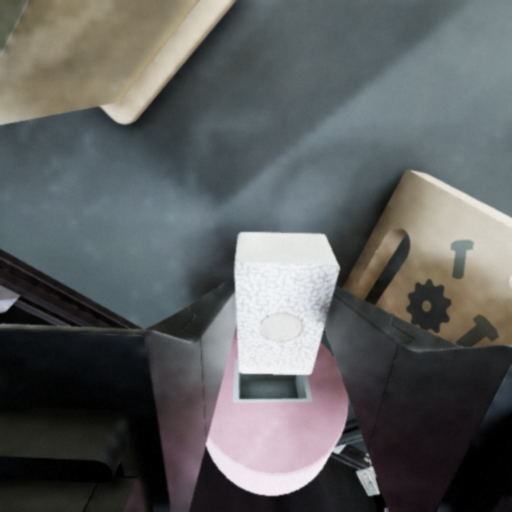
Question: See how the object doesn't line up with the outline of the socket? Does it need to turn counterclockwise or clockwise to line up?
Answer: counterclockwise
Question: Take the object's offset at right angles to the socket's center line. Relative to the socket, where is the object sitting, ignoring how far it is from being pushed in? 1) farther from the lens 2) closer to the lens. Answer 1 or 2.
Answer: 1
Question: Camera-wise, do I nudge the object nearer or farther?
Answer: nearer
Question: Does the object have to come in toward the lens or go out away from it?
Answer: in
